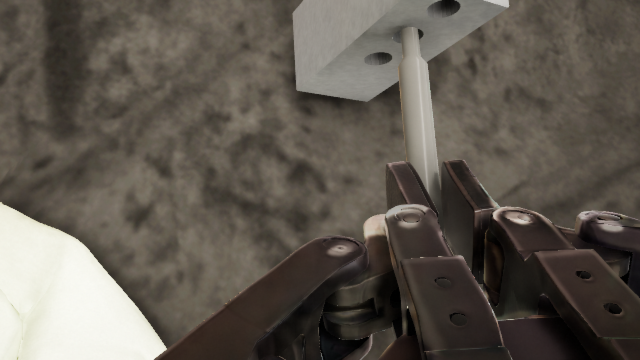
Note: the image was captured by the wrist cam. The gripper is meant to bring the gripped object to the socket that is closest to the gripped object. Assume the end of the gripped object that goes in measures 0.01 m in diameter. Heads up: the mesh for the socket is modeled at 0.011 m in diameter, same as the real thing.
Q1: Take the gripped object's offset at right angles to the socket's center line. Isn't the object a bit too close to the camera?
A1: Yes

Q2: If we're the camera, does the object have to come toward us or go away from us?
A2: away from us

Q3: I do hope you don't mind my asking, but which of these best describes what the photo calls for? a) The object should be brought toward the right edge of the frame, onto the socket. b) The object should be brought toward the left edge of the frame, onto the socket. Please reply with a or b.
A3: b

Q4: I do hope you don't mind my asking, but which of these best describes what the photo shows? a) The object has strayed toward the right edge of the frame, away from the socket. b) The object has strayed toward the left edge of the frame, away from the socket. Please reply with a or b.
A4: a
